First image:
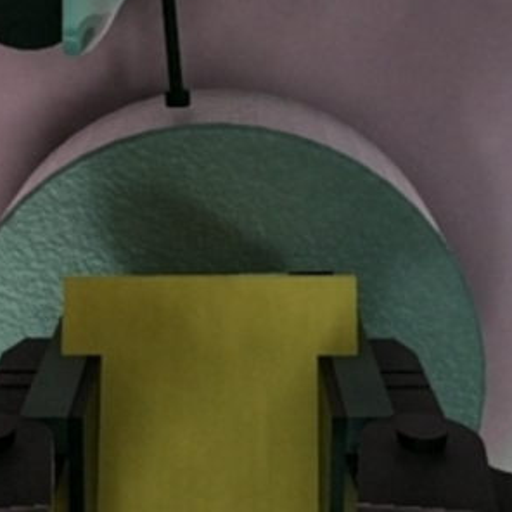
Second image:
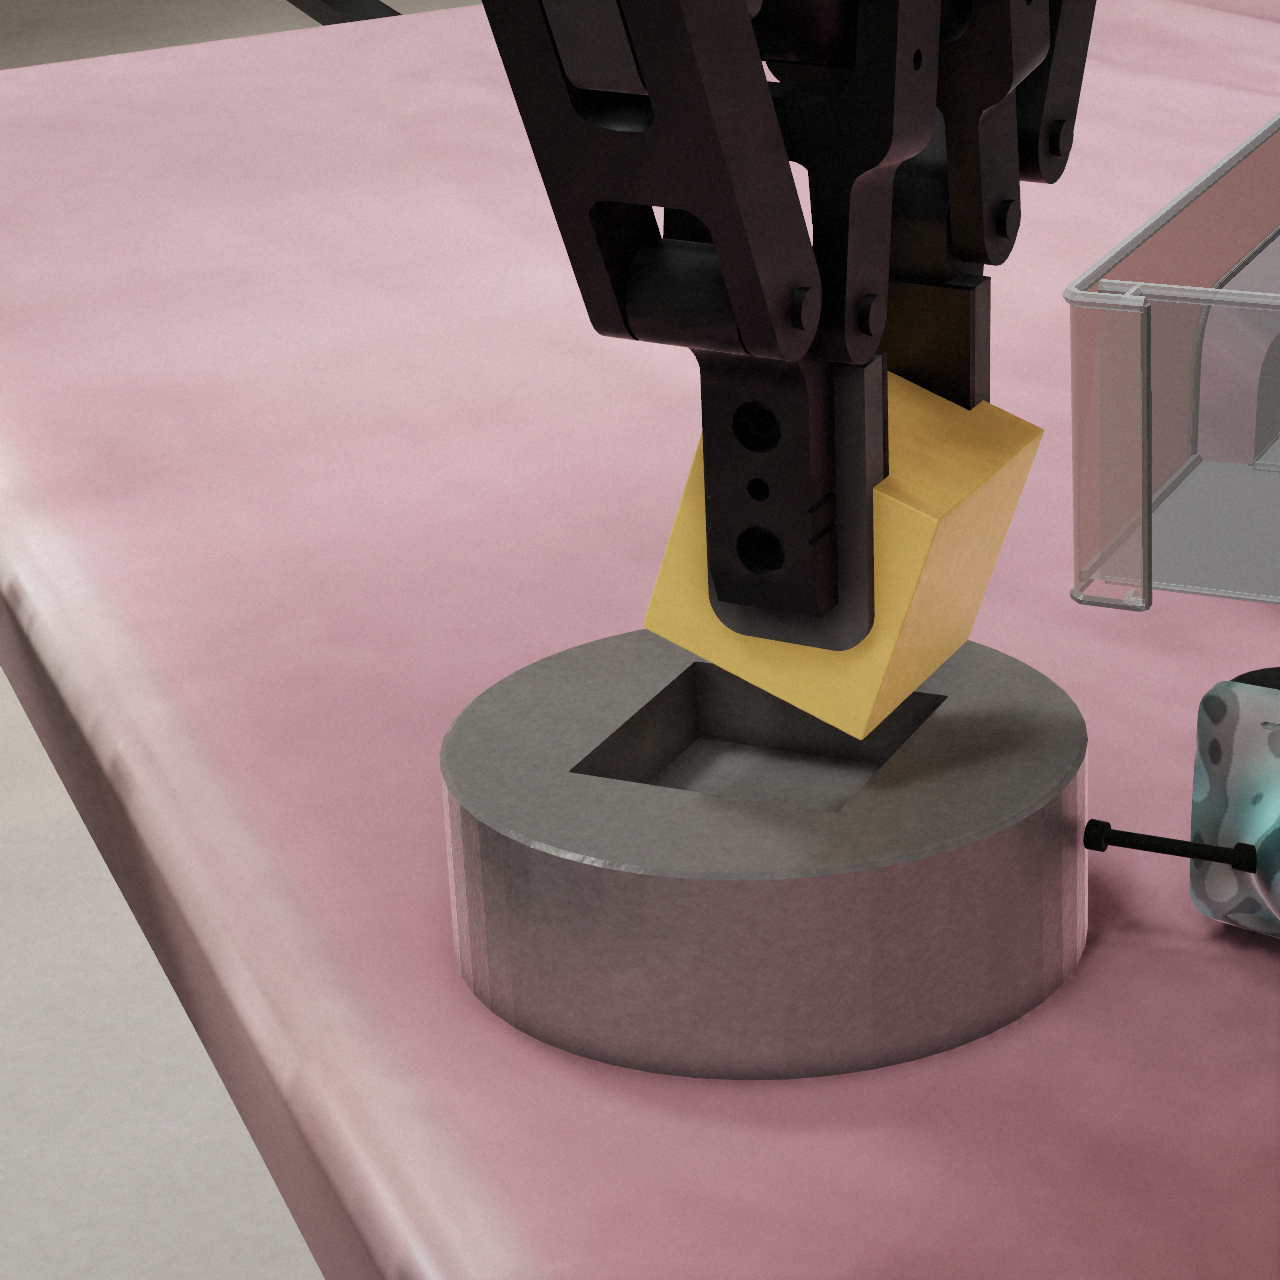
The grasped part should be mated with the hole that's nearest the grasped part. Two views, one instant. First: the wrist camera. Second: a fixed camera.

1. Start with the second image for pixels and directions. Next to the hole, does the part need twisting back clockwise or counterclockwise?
counterclockwise
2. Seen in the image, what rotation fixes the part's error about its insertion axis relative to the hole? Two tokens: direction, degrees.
anticlockwise 2
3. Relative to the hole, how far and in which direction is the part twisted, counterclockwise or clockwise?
It's twisted 2° clockwise.
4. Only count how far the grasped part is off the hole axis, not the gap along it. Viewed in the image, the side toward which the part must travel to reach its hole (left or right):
Left
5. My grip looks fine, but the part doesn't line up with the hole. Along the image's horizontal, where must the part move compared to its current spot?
To the left of it.
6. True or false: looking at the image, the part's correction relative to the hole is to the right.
False
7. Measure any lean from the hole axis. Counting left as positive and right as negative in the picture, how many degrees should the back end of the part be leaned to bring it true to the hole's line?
17°
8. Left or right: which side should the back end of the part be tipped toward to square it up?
Left
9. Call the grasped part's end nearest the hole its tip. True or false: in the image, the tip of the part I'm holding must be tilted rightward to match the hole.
True
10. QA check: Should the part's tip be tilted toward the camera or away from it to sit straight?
The tip should be tilted 10° toward the camera.
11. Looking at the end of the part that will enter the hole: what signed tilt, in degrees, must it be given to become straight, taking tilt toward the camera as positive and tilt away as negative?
10°
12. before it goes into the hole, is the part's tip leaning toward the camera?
no
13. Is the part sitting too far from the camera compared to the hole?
No
